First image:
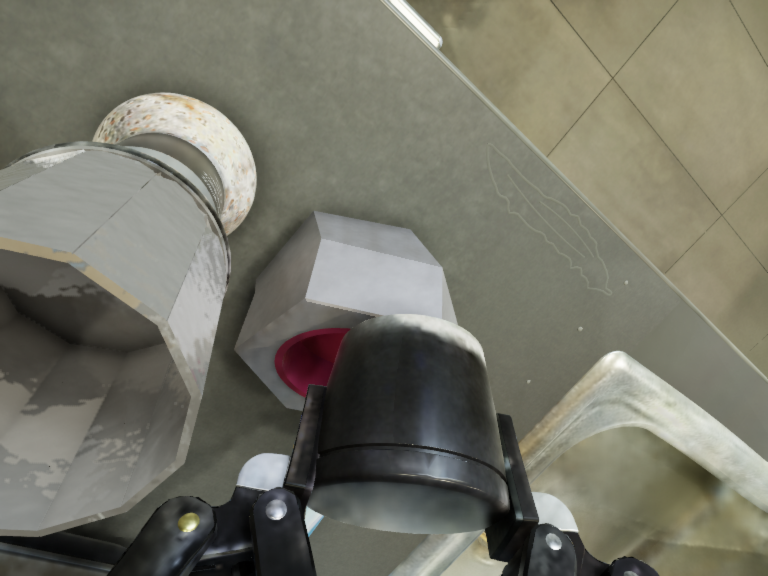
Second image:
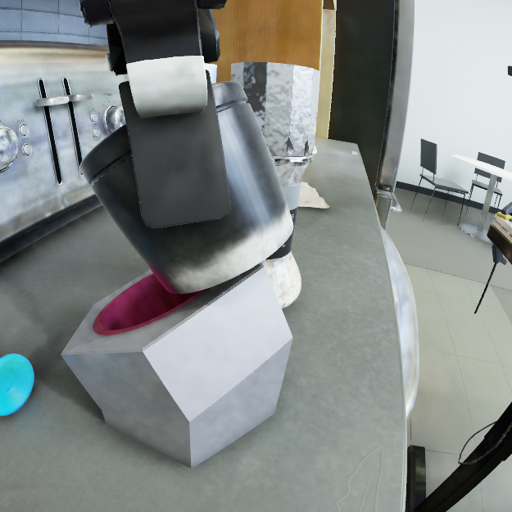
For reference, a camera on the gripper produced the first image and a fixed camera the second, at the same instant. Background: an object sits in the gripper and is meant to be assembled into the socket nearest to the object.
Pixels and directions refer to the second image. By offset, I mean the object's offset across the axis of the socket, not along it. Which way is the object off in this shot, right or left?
It's off to the right.
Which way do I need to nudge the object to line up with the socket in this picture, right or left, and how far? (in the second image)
Left, 30 mm
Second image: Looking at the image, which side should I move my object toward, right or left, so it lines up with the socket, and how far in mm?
Left, 30 mm
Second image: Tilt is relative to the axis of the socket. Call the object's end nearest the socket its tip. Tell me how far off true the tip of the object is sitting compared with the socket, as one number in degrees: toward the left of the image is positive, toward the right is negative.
-2.8°
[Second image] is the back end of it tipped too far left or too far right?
left
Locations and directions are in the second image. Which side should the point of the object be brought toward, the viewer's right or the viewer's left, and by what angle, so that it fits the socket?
The viewer's left, 2.8°
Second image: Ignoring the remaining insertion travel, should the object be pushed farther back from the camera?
Yes.
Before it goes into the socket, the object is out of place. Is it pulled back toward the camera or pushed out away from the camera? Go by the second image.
Pulled back
